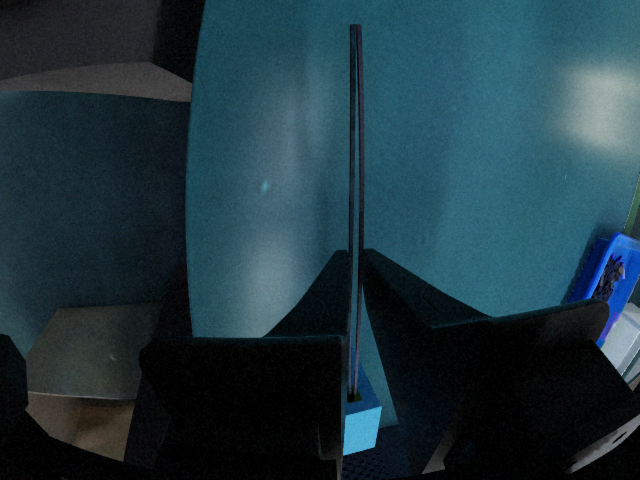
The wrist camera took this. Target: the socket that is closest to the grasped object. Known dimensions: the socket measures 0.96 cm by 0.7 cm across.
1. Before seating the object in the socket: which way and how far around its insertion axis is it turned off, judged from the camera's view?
clockwise 19°
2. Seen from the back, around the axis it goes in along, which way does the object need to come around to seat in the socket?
Counterclockwise
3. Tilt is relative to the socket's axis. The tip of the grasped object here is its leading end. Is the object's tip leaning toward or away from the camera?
It's leaning away from the camera.
